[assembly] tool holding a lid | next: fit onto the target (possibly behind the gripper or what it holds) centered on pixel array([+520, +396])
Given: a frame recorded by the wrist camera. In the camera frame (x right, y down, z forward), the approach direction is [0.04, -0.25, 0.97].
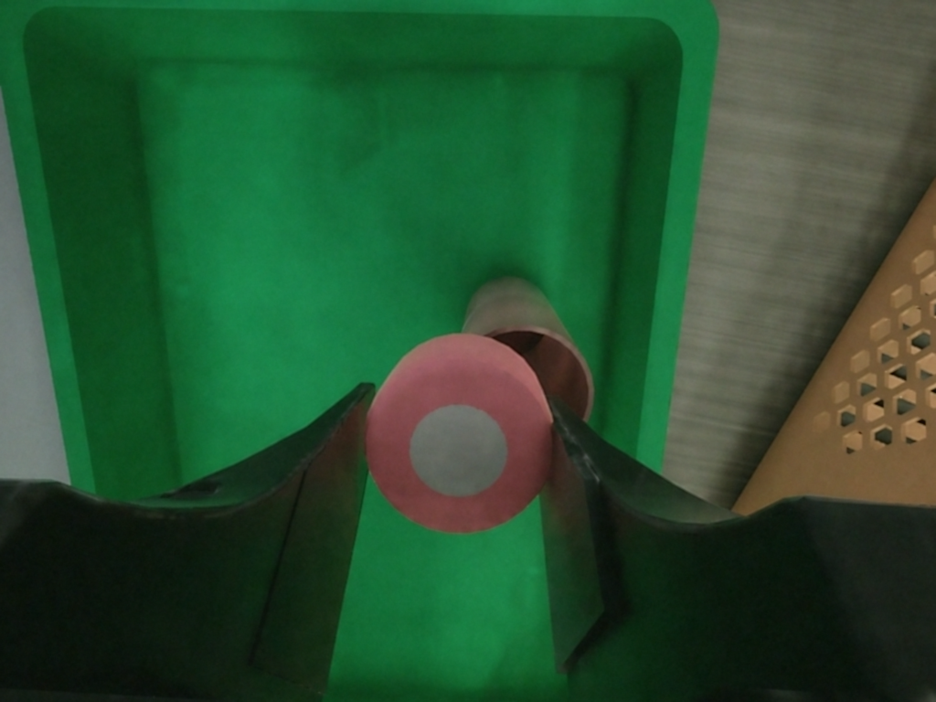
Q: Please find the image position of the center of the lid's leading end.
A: (462, 414)

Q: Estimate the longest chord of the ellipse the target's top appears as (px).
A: 146 px

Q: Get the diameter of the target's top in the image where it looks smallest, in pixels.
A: 137 px

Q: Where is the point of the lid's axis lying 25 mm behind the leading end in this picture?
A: (458, 451)

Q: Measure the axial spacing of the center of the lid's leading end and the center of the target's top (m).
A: 0.010 m

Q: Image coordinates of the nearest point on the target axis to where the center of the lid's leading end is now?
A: (522, 409)

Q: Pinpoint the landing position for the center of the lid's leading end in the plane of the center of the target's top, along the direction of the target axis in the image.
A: (464, 401)

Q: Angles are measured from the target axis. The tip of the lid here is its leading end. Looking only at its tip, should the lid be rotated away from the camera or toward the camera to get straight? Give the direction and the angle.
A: Toward the camera, 2.6°

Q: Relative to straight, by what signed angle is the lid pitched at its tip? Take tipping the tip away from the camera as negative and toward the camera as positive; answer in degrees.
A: -2.6°

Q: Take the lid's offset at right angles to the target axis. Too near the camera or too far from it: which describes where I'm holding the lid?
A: Too far from it.

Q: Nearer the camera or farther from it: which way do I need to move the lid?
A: Nearer the camera.

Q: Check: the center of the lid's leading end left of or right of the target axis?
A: Left

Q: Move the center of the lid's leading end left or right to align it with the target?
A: Right
